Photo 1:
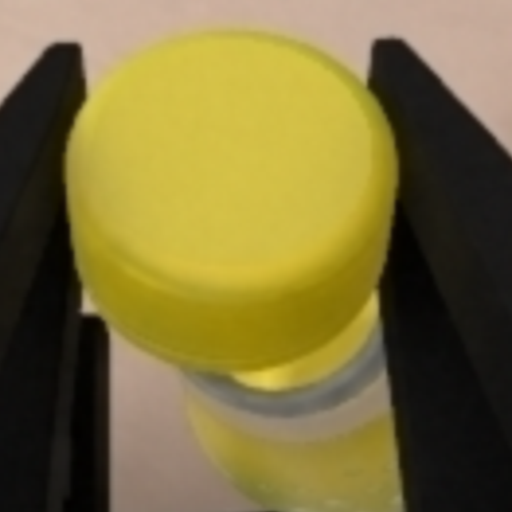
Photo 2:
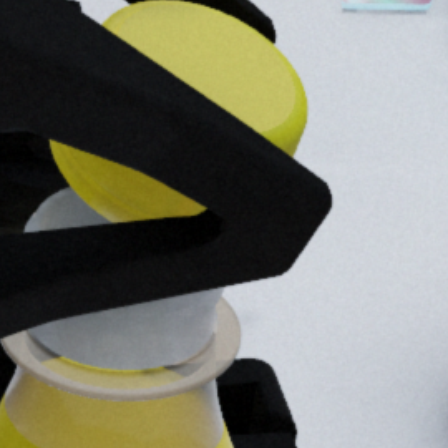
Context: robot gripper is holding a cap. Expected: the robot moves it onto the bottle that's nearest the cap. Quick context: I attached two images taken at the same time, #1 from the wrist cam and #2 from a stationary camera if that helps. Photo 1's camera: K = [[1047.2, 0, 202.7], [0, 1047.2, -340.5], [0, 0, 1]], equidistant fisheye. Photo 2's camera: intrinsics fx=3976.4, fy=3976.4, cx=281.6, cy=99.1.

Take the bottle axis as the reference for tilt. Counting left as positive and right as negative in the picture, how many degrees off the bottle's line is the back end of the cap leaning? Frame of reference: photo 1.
-12.3°

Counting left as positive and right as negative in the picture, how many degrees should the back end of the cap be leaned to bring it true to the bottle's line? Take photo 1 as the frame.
12.3°

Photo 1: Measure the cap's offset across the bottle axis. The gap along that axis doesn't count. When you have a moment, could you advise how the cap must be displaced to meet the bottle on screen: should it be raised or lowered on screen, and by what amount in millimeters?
Lowered, 5 mm

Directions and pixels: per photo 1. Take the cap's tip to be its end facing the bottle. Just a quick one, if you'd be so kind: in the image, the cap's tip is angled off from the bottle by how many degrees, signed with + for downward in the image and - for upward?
+14.4°

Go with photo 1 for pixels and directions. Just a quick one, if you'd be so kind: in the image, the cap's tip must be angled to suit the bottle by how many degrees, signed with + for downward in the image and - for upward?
-14.4°

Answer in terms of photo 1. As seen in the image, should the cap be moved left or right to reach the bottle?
Right

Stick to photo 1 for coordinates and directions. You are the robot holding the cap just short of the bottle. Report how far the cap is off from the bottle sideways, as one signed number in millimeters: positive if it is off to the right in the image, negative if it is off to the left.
-3 mm

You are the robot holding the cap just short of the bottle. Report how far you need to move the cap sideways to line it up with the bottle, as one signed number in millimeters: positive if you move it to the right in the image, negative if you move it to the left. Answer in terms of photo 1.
+3 mm
